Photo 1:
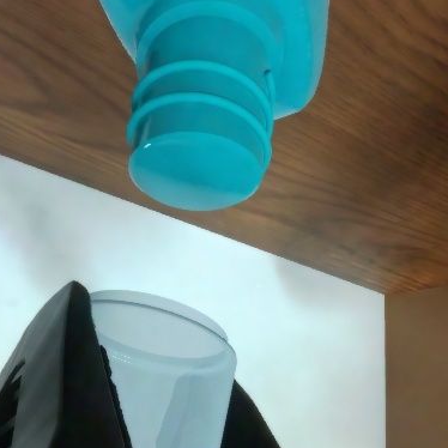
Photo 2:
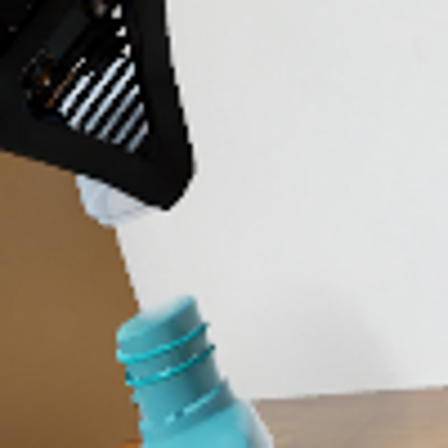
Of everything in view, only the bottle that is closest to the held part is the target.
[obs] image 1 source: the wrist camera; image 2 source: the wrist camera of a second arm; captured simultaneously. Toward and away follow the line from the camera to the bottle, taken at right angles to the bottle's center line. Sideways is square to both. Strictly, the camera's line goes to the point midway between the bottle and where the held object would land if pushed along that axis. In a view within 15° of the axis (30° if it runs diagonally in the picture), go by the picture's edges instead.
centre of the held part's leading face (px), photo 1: (151, 329)
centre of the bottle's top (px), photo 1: (193, 181)
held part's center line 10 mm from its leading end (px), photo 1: (138, 377)
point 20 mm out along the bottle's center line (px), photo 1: (182, 277)
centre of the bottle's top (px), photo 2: (154, 313)
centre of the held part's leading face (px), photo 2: (142, 194)
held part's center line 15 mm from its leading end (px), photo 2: (128, 141)
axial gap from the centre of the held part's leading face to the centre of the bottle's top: 30 mm
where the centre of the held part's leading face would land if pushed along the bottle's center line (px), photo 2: (174, 302)
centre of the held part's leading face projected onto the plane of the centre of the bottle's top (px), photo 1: (169, 191)

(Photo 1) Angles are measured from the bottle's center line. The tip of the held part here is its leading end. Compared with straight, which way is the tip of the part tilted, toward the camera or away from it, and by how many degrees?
Away from the camera, 12°

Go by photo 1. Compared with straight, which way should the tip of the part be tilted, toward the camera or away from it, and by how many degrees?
Toward the camera, 12°

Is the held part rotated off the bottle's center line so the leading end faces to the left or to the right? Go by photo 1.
right

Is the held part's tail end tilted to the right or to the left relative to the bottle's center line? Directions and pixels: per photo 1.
left

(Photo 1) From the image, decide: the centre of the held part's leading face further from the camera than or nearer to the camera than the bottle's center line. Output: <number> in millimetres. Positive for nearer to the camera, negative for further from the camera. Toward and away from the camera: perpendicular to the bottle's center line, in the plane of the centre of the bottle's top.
-5

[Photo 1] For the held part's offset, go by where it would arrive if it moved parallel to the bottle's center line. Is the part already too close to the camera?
No
